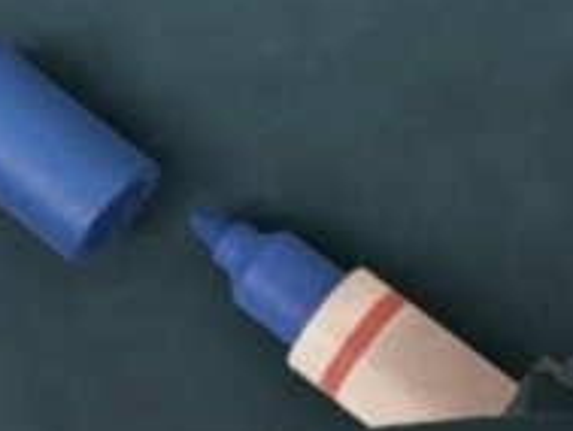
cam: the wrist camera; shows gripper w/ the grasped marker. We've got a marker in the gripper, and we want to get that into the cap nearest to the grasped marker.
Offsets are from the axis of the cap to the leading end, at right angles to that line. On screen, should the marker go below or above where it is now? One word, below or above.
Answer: below
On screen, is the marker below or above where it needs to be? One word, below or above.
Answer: above
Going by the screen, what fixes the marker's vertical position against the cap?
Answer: Bring it lower
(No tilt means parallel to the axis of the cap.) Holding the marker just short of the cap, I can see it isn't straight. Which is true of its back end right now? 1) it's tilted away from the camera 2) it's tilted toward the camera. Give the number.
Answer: 2
